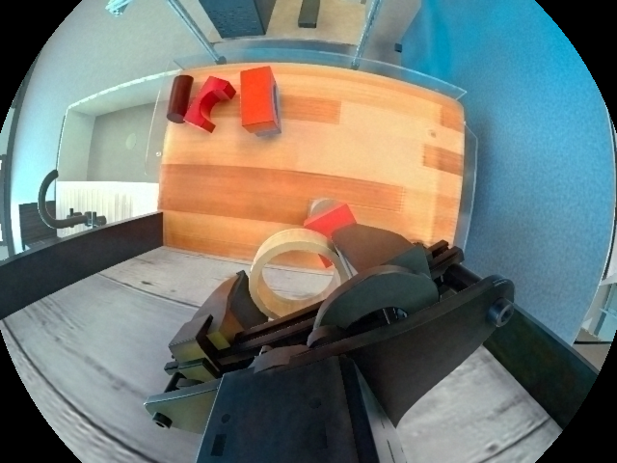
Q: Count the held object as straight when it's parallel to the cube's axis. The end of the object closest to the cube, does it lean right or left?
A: It leans left.

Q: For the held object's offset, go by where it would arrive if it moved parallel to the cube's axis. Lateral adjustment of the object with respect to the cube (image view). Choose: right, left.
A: Right

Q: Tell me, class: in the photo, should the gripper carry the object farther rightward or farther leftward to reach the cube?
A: It should carry it farther rightward.

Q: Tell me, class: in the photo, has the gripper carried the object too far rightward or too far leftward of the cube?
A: It has carried it too far leftward.

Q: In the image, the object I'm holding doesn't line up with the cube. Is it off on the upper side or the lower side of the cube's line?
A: lower

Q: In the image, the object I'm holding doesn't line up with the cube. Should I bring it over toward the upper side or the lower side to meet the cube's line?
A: upper

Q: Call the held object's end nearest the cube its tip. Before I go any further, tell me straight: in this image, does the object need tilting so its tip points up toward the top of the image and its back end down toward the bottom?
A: No

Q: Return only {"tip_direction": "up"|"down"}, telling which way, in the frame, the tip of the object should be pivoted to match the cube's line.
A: {"tip_direction": "down"}

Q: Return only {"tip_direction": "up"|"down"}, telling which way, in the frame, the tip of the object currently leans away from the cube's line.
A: {"tip_direction": "up"}
